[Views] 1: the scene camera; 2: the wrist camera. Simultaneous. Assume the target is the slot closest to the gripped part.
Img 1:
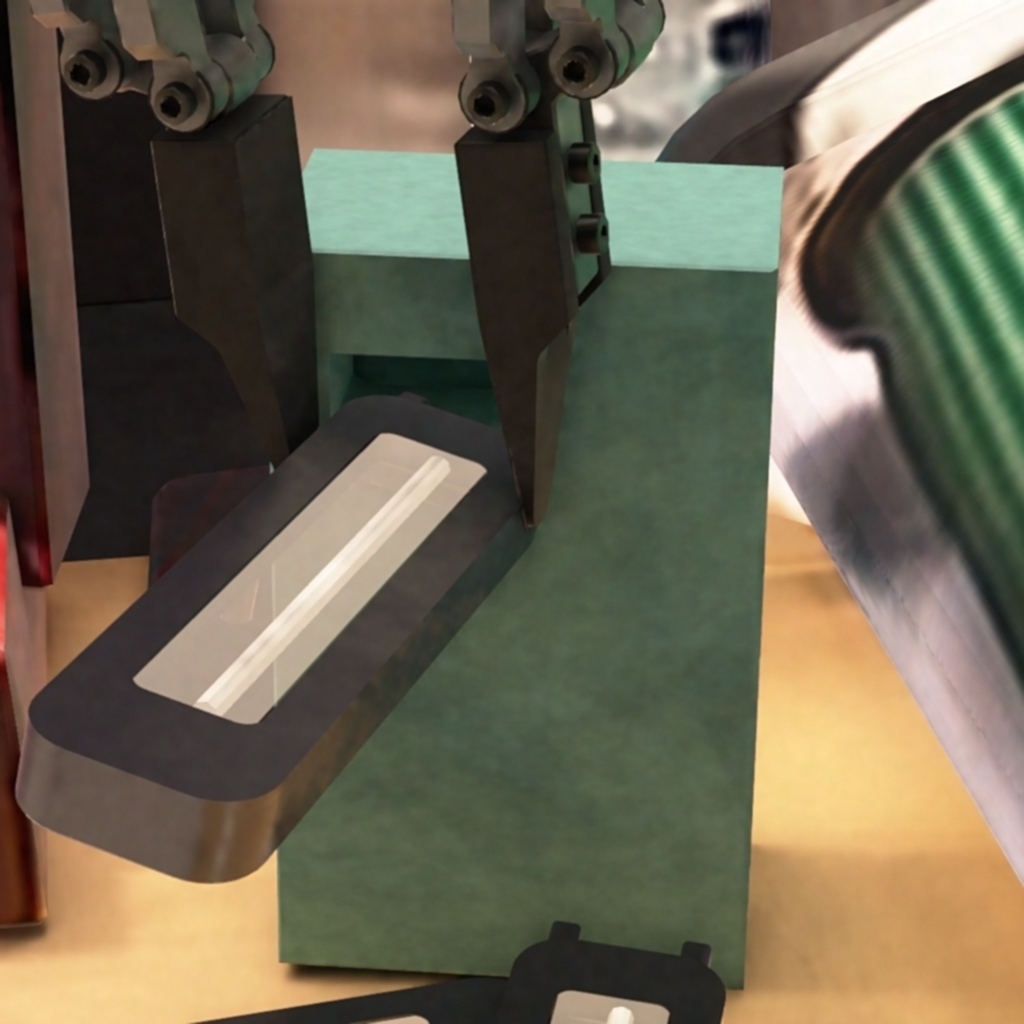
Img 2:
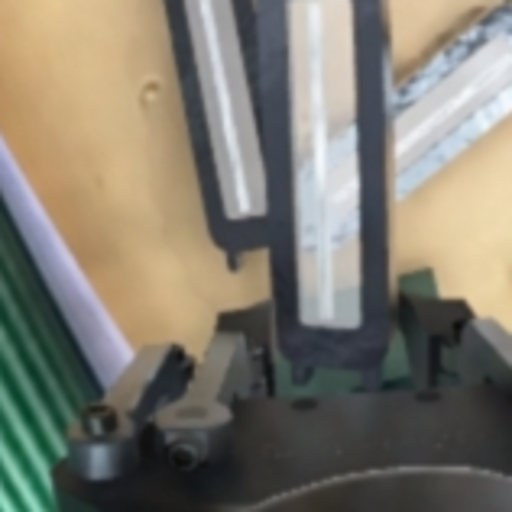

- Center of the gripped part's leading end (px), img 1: (474, 439)
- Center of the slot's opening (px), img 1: (440, 403)
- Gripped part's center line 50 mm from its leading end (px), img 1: (349, 571)
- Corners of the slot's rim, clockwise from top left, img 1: (329, 352), (553, 363), (551, 452), (330, 442)
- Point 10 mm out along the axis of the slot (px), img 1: (433, 428)
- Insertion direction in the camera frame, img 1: [0.09, -0.40, 0.91]
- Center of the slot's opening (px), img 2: (359, 397)
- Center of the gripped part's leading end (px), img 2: (337, 383)
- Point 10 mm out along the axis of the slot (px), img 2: (350, 365)
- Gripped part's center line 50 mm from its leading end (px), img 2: (332, 208)
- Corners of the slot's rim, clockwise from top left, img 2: (303, 398), (418, 372), (420, 395), (299, 422)
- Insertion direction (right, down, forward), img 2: [0.28, 0.95, 0.12]
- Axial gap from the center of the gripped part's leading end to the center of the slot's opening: 4 mm
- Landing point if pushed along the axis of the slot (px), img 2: (341, 395)
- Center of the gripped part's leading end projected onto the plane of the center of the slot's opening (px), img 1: (476, 429)

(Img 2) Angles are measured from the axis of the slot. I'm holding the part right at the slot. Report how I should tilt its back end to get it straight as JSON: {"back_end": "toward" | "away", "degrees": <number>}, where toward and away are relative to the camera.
{"back_end": "away", "degrees": 2.1}

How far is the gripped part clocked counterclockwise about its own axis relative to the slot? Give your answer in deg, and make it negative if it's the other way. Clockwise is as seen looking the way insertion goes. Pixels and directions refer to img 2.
-11.3

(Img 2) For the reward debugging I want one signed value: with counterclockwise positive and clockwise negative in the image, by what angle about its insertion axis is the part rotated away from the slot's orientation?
-11.3°

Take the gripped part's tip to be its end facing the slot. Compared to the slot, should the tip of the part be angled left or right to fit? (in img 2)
Right.

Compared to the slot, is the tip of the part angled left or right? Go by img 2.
Left.

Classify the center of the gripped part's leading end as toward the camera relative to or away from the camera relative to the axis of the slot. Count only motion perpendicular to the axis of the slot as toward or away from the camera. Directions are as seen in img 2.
Away

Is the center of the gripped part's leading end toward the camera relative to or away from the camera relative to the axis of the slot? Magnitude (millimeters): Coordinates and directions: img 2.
Away, 5 mm

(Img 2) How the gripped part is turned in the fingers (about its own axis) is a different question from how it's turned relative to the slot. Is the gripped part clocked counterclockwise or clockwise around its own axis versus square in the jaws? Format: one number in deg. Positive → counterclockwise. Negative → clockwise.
-17.6
